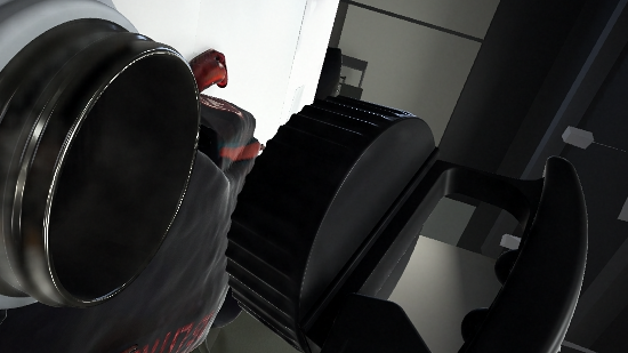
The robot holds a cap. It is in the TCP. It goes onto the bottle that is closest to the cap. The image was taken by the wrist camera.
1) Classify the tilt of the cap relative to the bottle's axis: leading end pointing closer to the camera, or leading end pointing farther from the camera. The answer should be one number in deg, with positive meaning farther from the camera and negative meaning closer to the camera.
27.0
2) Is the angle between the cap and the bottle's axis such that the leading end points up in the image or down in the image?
Up
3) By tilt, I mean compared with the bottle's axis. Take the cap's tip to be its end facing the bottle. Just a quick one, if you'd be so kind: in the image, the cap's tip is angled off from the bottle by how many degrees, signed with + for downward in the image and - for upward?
-7.4°
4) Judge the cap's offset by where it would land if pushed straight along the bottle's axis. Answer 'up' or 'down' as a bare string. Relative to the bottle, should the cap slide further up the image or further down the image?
down
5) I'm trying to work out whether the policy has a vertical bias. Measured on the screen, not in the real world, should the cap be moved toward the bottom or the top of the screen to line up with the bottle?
Bottom
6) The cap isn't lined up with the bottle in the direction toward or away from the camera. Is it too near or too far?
Too far
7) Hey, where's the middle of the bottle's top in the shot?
[144, 178]
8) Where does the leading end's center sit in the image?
[312, 208]
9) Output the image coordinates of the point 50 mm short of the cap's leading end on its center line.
[477, 286]
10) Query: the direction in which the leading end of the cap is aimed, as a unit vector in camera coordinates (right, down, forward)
[-0.80, -0.33, 0.50]
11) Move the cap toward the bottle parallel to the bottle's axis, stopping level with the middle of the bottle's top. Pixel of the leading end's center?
[200, 174]
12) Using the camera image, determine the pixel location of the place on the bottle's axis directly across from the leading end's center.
[297, 226]
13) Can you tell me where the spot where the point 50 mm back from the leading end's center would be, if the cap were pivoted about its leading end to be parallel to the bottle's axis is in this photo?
[476, 259]
